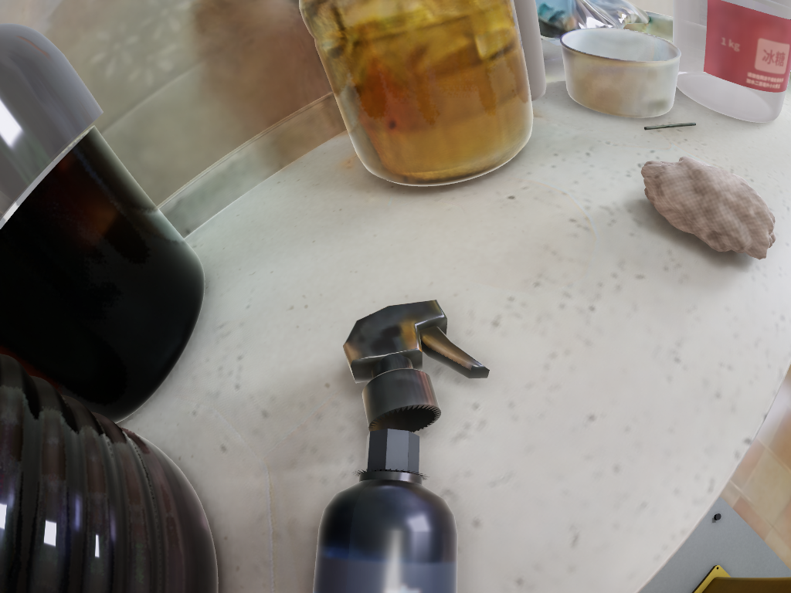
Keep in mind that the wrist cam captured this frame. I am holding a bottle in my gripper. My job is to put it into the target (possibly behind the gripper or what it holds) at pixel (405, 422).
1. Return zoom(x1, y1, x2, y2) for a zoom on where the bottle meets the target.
zoom(250, 323, 520, 593)
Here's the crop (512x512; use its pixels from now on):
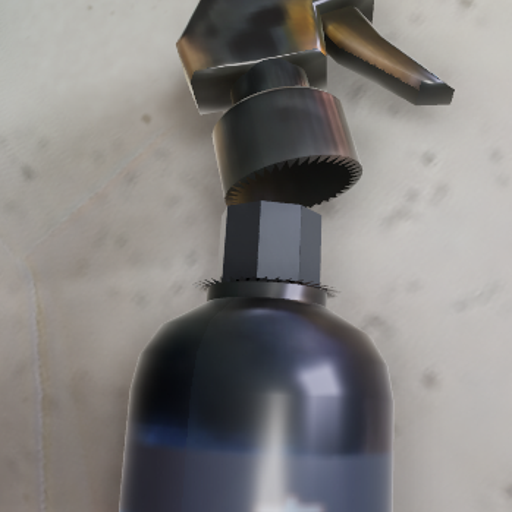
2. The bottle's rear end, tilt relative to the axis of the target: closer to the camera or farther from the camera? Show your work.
If it were straight, the bottle would be seen about 70° from end-on
It's seen about 73° from end-on
Its rear end leans 73 - 70 = 3° farther from the camera, so its leading end points closer to the camera
Answer: farther
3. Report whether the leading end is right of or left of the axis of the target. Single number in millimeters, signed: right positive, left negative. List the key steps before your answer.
Leading end at (271, 216), target at (294, 188)
Gap along the axis ≈ 5.0 mm
Pushed straight in, it lands at (266, 194)
Its miss has a component of 29.2 px left
Scale that way ≈ 4.78 px/mm
Offset = 29.2 / 4.78 = 6.1 mm
Answer: -6.1
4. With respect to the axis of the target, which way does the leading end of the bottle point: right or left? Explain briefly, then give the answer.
Leading end at (271, 216)
50 mm back along its center line: (258, 457)
If it were straight, that would be at (328, 451)
The difference has a component of 70.4 px left
At about 5.44 px/mm, that's 70.4 / 5.44 = 12.9 mm
Its rear end leans asin(12.9 / 50) = 15° that way, so its leading end points right
Answer: right
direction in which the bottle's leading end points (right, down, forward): [0.04, -0.78, 0.62]
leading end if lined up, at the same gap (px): (300, 210)
